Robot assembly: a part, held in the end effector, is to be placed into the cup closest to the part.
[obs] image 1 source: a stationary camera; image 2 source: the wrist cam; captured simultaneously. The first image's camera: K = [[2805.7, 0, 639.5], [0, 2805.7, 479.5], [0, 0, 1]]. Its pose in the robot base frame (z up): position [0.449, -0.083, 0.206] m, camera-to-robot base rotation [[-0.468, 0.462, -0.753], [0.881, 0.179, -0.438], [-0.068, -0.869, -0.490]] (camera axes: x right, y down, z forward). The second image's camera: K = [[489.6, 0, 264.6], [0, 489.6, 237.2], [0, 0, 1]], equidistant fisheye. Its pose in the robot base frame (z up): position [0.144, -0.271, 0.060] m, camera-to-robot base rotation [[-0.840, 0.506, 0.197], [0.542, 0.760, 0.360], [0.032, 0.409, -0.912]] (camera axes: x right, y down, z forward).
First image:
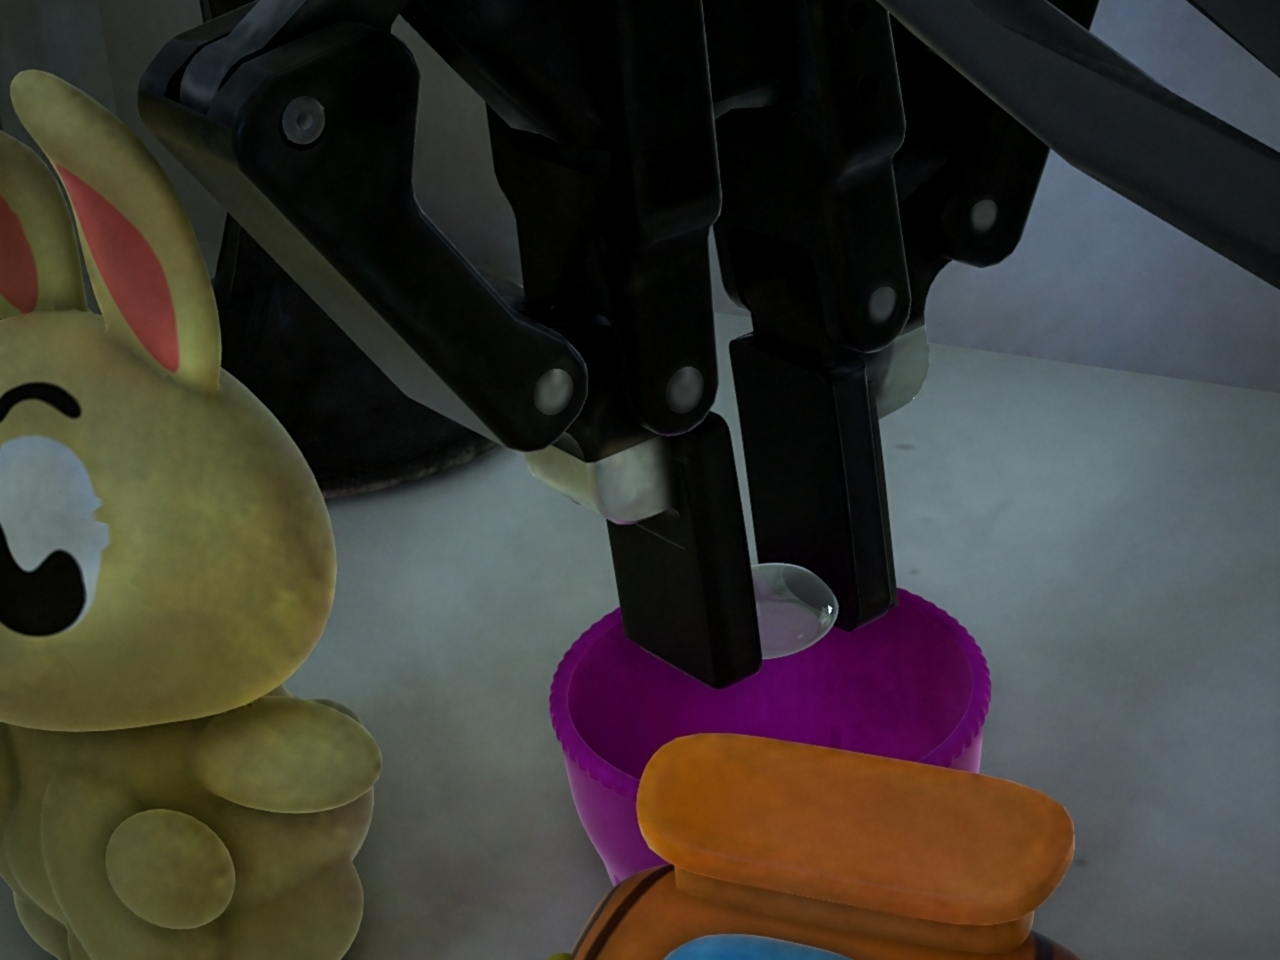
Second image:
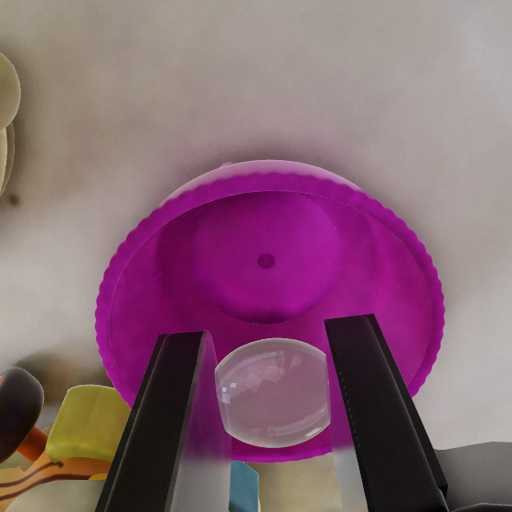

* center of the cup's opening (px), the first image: [768, 679]
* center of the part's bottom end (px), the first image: [767, 629]
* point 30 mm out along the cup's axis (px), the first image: [758, 487]
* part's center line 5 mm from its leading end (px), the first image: [763, 597]
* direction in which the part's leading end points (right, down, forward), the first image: [0.13, 0.88, 0.45]
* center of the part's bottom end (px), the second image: [275, 384]
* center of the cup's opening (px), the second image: [272, 350]
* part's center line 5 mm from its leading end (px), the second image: [275, 405]
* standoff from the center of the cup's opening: 8.2 mm
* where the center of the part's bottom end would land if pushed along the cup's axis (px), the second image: [272, 352]
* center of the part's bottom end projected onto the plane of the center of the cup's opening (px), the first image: [770, 680]

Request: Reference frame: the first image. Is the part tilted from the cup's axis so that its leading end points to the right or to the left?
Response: right

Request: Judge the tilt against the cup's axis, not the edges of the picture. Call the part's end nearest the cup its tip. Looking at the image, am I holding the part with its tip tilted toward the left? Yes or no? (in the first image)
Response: No

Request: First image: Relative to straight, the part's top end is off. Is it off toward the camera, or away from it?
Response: away

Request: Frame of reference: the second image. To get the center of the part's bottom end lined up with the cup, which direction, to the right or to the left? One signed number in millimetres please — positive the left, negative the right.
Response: 0.0
